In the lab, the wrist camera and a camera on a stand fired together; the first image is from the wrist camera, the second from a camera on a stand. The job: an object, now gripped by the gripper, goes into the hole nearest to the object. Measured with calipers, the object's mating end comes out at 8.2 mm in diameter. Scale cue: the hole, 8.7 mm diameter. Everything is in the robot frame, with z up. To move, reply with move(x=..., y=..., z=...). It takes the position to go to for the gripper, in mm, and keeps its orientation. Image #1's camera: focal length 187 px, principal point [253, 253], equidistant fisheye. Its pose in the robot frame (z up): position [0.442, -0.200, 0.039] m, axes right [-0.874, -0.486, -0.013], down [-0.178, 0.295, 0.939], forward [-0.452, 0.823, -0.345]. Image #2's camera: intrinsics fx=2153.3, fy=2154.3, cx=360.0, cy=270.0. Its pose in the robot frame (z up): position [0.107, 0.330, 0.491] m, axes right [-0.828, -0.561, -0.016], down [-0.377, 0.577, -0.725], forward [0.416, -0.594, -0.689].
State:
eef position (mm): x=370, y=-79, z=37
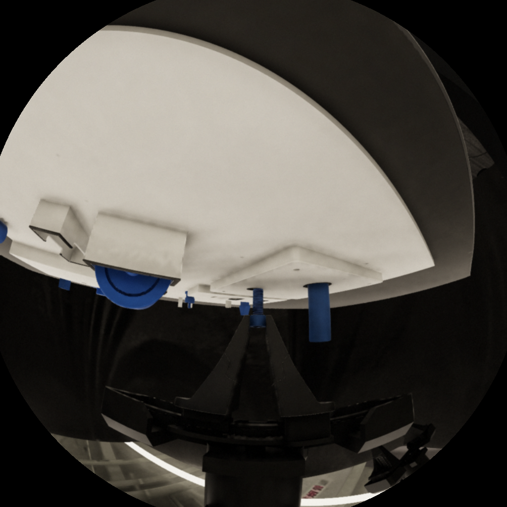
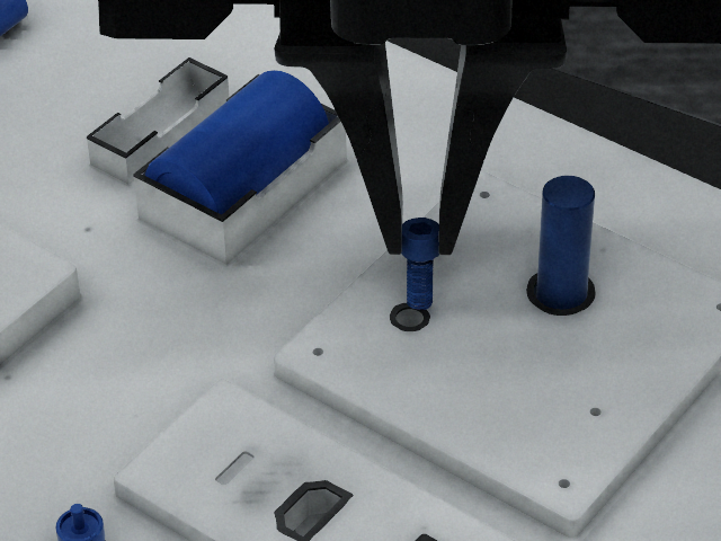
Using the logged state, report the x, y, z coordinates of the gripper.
x=370, y=-79, z=37
